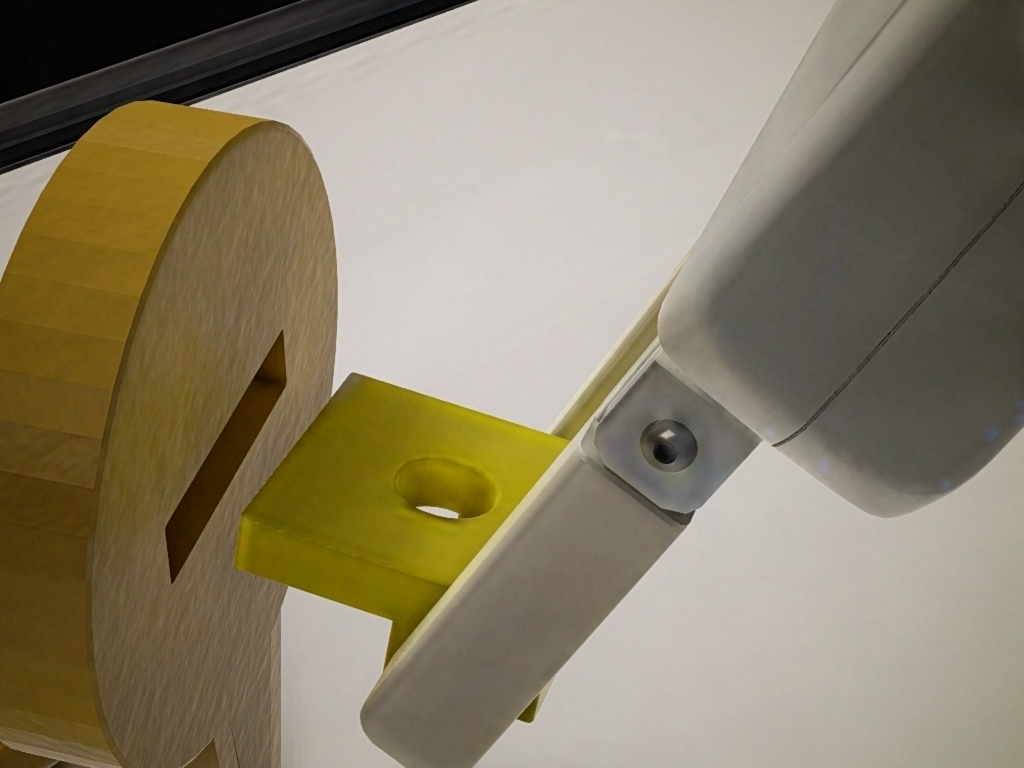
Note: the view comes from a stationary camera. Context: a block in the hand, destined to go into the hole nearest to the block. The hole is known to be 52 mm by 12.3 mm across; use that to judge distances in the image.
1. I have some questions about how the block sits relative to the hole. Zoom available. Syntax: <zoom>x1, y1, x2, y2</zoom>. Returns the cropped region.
<zoom>20, 228, 560, 768</zoom>
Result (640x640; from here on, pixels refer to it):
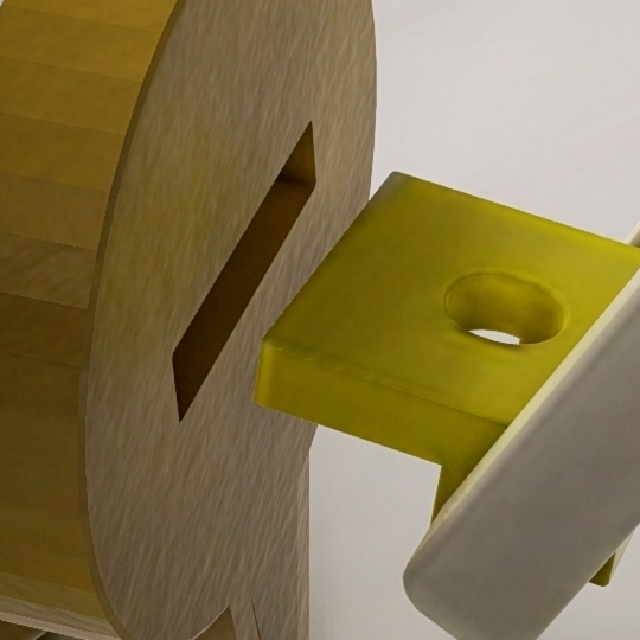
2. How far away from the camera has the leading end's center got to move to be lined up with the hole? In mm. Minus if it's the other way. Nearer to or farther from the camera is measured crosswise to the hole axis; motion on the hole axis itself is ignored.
0
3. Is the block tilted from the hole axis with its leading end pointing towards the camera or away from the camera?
Towards
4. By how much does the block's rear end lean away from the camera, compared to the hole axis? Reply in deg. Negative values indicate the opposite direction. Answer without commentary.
3
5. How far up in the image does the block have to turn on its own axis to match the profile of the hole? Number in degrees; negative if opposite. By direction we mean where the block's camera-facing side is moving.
-11
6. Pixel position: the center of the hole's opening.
[248, 265]
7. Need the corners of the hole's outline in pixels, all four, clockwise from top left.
[311, 118], [316, 185], [179, 424], [171, 355]
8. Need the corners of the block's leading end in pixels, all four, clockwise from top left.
[393, 168], [383, 226], [250, 403], [259, 340]
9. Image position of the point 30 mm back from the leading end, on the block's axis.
[532, 347]
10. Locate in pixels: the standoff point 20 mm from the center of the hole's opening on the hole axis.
[386, 292]
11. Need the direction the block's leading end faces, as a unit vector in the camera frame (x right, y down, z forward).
[-0.94, -0.30, 0.16]
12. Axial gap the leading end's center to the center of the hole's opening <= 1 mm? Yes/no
No
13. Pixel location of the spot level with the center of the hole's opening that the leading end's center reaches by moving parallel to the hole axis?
[248, 265]
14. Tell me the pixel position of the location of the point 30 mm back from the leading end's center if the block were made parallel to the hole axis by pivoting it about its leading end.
[536, 321]
